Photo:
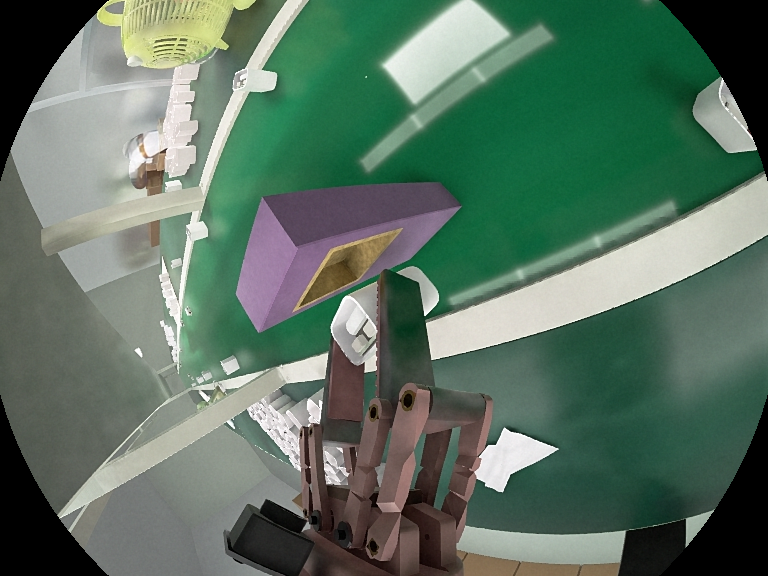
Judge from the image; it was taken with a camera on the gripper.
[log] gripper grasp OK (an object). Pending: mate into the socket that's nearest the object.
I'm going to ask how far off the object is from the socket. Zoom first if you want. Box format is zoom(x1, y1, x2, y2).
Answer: zoom(270, 190, 440, 360)
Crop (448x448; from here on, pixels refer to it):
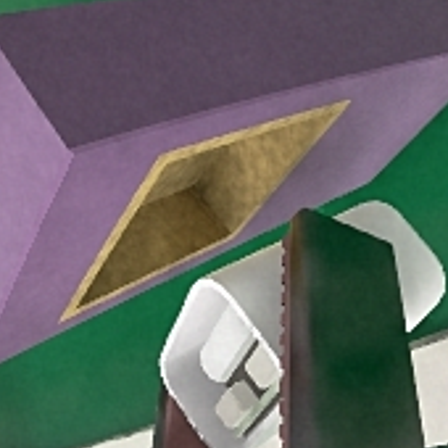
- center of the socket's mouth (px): [206, 207]
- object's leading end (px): [262, 278]
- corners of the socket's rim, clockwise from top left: [166, 163], [338, 108], [231, 235], [74, 309]
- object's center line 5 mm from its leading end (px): [276, 297]
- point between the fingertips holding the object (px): [266, 305]
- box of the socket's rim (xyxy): [74, 108, 338, 309]
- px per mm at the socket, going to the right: 4.9
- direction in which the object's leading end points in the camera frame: [-0.60, -0.75, 0.26]
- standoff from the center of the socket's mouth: 17.7 mm
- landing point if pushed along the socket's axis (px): [212, 213]
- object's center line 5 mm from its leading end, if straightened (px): [276, 297]

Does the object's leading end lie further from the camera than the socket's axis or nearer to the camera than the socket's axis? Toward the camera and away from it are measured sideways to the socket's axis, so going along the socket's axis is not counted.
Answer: further

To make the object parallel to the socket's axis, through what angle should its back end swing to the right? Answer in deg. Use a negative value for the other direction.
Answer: 0.0

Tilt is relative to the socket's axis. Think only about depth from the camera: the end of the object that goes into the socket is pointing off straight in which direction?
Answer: Away from the camera

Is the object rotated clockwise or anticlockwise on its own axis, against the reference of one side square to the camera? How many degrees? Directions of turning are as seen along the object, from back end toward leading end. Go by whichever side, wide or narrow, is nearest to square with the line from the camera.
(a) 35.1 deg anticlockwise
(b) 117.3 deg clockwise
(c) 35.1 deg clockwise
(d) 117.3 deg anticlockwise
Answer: c

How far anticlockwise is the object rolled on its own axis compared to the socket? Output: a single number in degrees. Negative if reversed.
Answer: 9.9

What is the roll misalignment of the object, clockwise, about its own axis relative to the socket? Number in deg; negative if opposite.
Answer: -9.9

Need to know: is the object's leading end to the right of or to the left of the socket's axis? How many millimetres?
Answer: right, 0.2 mm
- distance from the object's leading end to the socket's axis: 6.7 mm
